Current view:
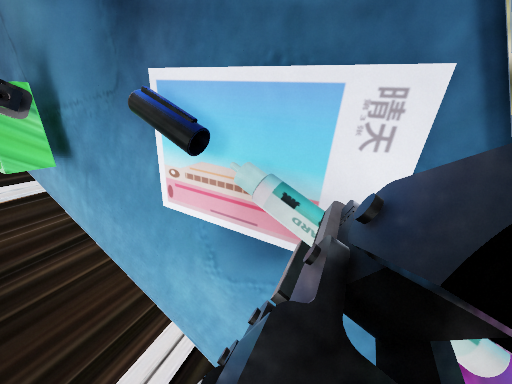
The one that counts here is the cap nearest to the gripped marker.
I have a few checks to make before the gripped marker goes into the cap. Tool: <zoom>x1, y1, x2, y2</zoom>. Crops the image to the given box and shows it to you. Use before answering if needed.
<zoom>140, 60, 320, 240</zoom>
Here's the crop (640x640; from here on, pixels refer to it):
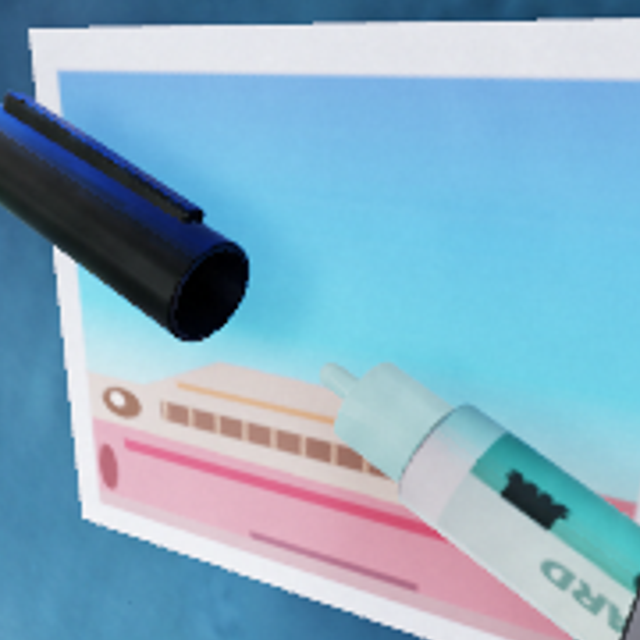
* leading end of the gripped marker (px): (322, 368)
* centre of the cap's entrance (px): (211, 294)
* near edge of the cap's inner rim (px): (187, 278)
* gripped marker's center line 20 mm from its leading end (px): (434, 452)
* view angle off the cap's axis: 57°
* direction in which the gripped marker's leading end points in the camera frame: [-0.77, -0.59, 0.25]
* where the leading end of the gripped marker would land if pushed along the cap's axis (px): (213, 293)
